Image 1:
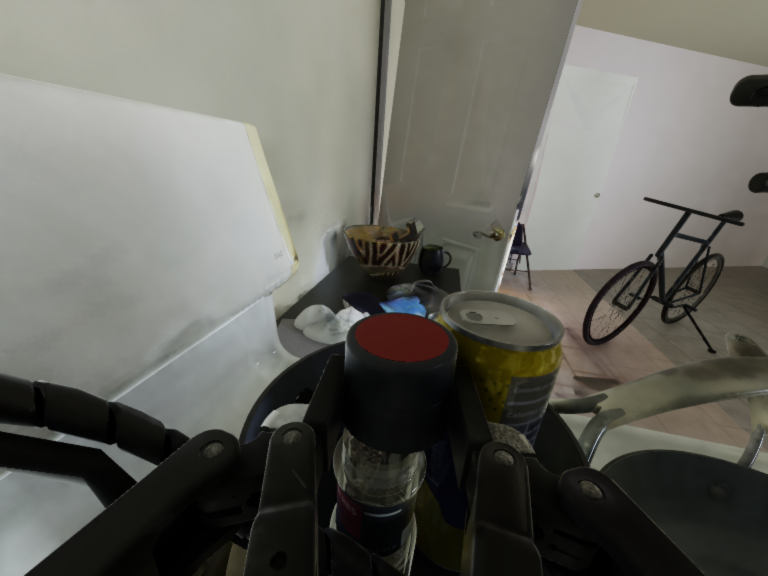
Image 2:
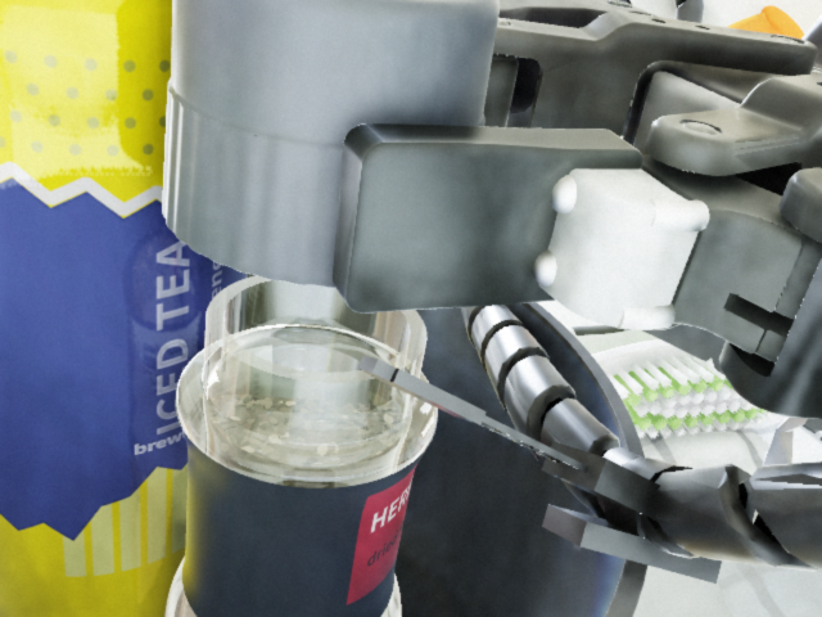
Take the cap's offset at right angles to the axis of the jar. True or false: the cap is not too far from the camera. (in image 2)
False
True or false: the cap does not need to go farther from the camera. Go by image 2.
True
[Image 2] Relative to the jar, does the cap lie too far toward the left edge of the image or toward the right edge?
It lies too far toward the left edge.
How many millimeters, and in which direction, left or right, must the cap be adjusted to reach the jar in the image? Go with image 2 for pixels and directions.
1.4 mm, right
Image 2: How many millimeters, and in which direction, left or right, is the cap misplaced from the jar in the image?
1.4 mm, left
